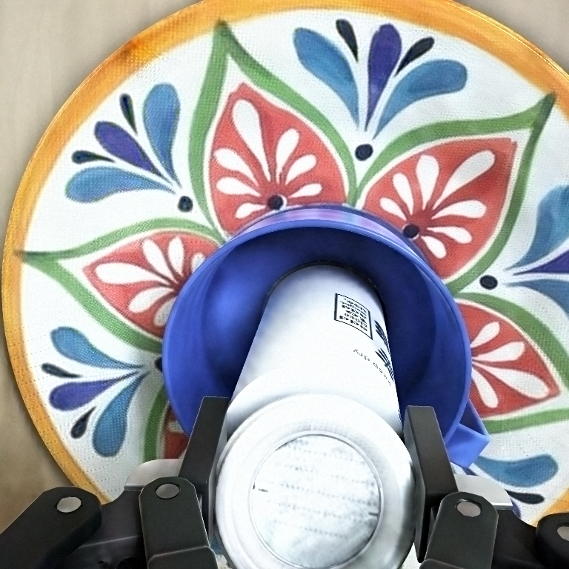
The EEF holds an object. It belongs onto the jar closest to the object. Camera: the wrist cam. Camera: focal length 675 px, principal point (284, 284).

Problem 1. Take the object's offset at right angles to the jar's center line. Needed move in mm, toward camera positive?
3.1 mm
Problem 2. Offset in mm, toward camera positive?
-3.1 mm
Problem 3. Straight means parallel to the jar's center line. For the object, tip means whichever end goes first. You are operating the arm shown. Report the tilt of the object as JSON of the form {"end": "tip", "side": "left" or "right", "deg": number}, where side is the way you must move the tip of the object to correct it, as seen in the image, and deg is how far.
{"end": "tip", "side": "right", "deg": 3.3}
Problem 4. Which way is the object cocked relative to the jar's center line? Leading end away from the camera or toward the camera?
Away
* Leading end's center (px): (315, 499)
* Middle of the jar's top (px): (311, 451)
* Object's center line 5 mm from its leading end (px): (316, 503)
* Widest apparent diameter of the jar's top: 188 px
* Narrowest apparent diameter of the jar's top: 166 px
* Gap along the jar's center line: 16.6 mm
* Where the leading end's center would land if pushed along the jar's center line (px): (317, 462)
